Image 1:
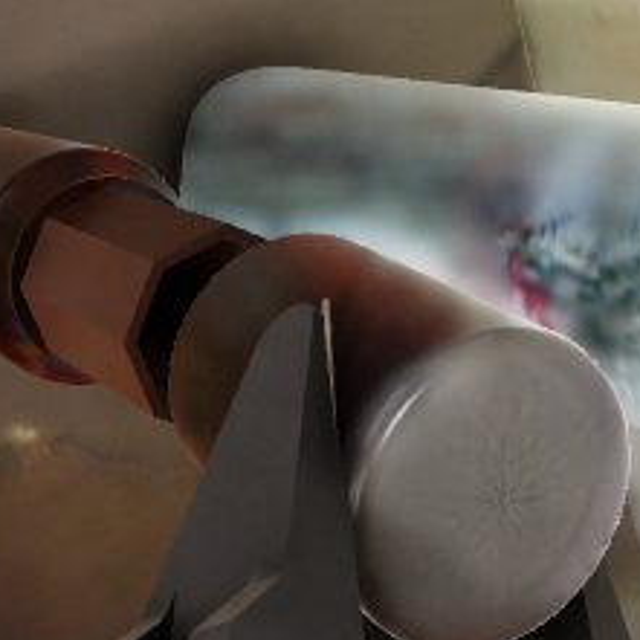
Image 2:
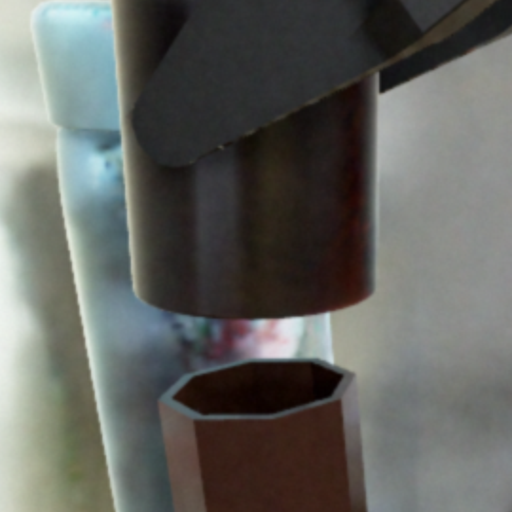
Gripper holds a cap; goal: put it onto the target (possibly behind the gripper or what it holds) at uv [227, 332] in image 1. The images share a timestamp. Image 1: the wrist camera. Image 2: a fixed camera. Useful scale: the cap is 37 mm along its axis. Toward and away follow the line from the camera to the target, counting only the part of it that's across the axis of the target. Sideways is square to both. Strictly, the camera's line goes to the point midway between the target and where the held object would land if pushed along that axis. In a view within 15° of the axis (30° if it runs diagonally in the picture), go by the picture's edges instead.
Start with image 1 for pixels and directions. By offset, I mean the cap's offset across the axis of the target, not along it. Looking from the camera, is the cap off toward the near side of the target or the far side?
Far side

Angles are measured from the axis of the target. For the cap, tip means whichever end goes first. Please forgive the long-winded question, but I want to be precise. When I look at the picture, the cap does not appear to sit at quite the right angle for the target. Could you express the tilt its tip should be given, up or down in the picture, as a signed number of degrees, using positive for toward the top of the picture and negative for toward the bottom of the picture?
-3.6°

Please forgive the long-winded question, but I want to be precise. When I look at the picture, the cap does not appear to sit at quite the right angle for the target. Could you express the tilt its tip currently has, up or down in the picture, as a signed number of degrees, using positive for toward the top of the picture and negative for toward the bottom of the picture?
+3.6°
